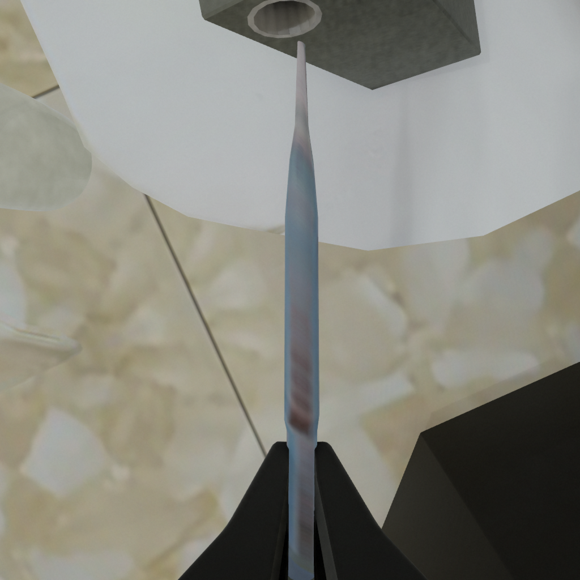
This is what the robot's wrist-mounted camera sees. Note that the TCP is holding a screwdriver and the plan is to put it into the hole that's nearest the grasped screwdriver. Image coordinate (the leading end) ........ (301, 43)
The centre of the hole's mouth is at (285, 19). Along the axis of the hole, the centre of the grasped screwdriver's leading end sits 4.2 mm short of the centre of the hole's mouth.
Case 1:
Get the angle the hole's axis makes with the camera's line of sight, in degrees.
68°
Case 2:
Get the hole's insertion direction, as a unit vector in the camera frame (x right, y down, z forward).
[-0.18, -0.98, -0.10]
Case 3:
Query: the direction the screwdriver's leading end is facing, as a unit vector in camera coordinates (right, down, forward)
[0.00, -0.99, -0.11]
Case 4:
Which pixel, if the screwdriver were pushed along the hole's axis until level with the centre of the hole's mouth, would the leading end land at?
(297, 20)
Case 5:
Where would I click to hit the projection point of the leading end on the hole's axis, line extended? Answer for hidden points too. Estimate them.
(289, 42)
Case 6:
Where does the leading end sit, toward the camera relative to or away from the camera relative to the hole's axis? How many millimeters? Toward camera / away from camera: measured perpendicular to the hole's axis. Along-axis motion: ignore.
away, 1.6 mm
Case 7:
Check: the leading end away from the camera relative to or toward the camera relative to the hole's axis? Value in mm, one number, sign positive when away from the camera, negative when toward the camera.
1.6
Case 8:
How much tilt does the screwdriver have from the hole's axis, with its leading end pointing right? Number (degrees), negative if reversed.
10
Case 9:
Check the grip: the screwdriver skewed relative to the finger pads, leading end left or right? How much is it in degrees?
0°
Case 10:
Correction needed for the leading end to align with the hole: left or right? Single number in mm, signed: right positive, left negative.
-2.1
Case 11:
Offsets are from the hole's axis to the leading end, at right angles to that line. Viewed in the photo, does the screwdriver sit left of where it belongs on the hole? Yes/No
No
